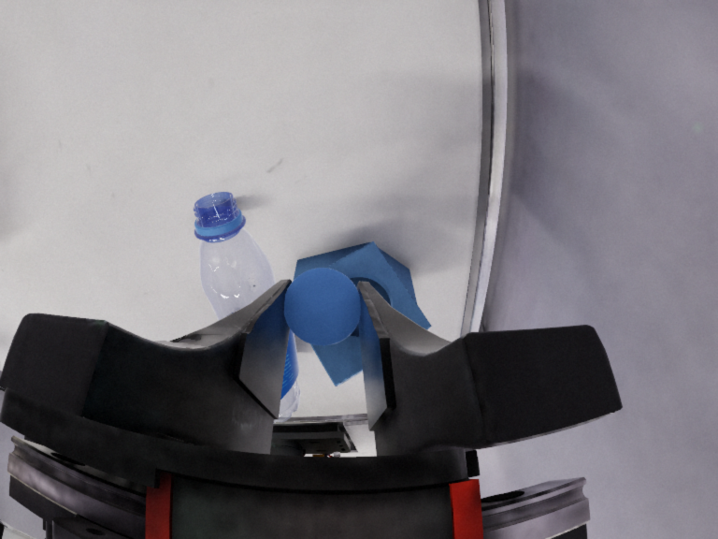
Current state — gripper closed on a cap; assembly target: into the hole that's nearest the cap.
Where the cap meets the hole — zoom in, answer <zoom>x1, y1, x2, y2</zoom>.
<zoom>200, 230, 430, 460</zoom>
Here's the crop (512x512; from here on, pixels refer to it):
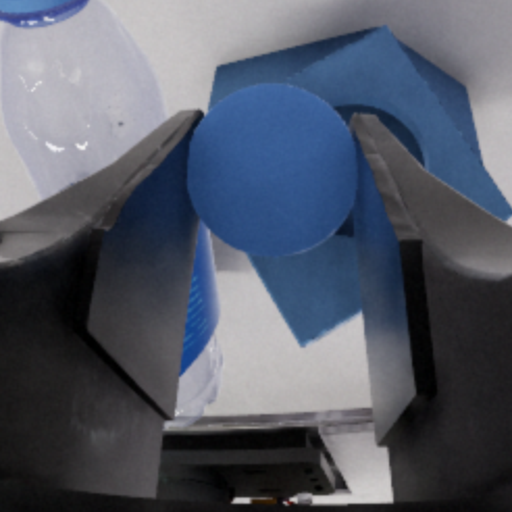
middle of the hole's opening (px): [354, 163]
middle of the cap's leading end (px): [276, 173]
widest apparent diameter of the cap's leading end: 164 px
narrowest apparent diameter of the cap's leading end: 162 px
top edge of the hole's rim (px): [354, 94]
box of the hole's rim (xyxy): [280, 94, 428, 236]
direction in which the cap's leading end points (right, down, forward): [-0.01, 0.19, 0.98]
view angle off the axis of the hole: 15.5°
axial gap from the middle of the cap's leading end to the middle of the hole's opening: 33.0 mm
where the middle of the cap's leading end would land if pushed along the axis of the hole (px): [288, 208]
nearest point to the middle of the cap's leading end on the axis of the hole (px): [357, 119]
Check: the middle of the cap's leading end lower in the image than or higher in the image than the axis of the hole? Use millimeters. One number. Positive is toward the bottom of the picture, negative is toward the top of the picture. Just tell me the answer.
11.3
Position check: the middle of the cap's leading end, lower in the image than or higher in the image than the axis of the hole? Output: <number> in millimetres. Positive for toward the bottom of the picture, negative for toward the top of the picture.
11.3
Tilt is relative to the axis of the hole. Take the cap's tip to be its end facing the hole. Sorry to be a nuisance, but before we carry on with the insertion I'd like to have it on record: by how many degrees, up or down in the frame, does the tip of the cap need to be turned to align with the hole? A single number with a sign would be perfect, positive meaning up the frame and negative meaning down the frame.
-10.6°
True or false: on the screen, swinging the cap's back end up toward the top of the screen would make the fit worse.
False
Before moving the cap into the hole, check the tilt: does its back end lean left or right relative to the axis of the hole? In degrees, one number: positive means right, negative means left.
-0.2
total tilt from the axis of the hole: 10.6°
